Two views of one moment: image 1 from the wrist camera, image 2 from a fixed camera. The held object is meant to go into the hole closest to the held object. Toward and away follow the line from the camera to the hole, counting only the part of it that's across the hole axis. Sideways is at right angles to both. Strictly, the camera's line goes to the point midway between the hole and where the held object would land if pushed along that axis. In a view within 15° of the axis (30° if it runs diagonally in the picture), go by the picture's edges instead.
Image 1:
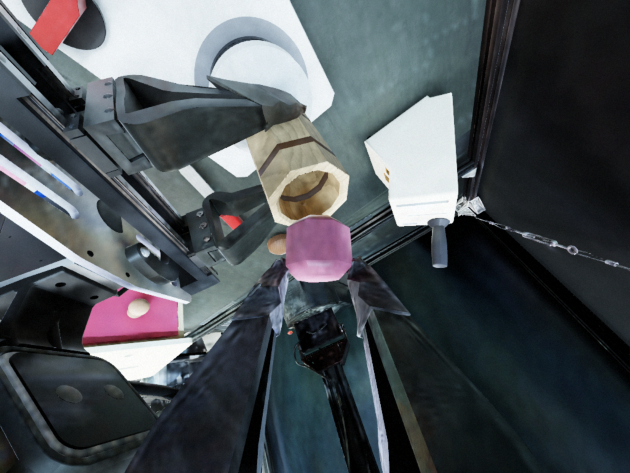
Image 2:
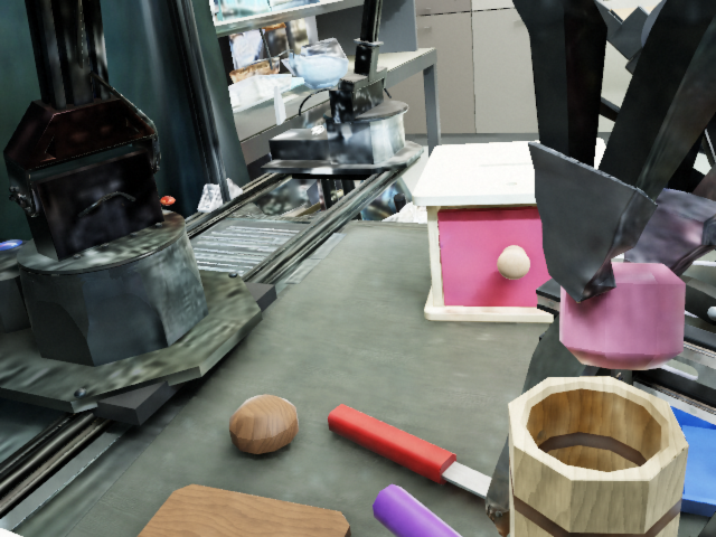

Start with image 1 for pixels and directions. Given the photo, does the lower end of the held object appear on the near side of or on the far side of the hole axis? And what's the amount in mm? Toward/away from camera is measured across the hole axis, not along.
4.4 mm to the near side

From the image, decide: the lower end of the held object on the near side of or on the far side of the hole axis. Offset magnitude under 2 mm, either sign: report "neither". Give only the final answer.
Near side
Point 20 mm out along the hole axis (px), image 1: (326, 228)
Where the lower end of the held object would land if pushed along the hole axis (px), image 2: (613, 423)
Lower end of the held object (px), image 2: (617, 363)
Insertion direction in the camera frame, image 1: [-0.35, -0.77, 0.53]
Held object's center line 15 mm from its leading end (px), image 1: (318, 255)

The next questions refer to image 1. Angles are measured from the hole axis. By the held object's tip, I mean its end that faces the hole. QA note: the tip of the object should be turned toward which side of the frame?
Left

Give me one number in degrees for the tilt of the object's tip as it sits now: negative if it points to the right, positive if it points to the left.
-22.2°
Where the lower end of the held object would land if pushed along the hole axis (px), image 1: (304, 196)
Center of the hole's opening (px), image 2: (593, 423)
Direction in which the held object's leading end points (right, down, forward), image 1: [-0.02, -0.93, 0.36]
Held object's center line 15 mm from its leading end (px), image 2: (619, 303)
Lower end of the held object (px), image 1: (317, 223)
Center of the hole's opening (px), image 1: (311, 199)

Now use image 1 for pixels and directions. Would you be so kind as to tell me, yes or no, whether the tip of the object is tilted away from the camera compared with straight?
No
